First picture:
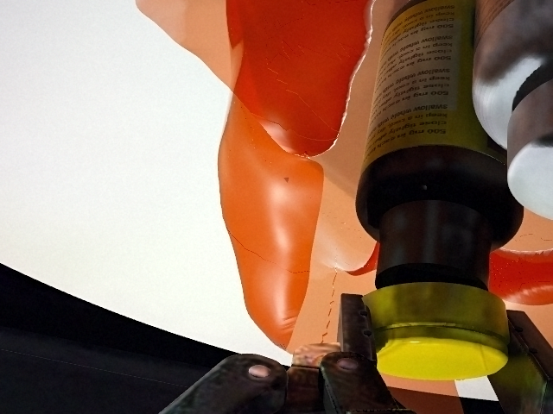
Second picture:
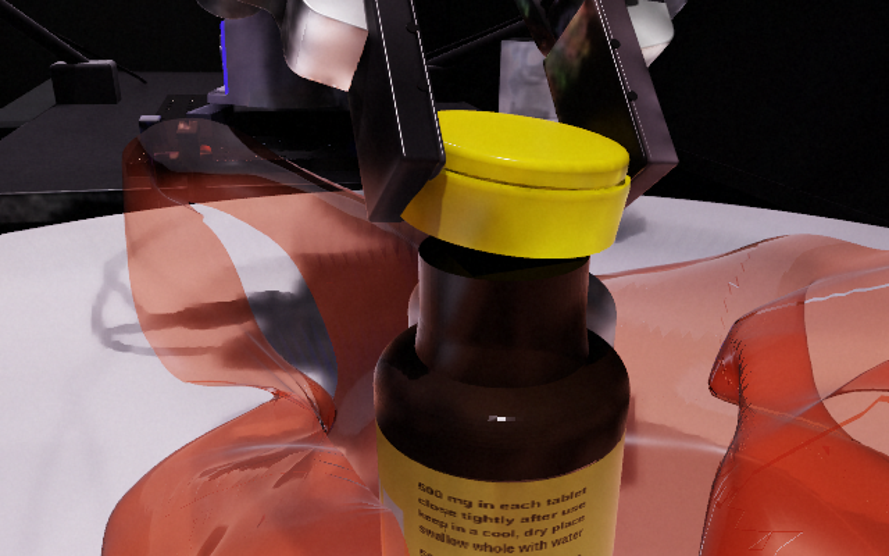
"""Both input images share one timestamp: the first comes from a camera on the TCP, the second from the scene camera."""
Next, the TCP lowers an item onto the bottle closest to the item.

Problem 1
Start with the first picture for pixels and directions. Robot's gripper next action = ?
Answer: Tilt the item's back end 6° to the left and 5° nearer to the camera, pivoting on its leading end. Then slide it straight on.
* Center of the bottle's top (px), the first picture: (430, 289)
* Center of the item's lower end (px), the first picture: (429, 309)
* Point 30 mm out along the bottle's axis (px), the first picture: (422, 394)
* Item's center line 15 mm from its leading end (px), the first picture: (431, 363)
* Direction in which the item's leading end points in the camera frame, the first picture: [0.09, -0.87, 0.48]
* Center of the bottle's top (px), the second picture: (504, 248)
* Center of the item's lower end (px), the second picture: (504, 216)
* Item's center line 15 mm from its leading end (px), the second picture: (518, 133)
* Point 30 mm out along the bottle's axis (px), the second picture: (508, 80)
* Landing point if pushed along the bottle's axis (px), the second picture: (504, 248)
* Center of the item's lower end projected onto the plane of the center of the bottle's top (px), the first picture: (431, 289)
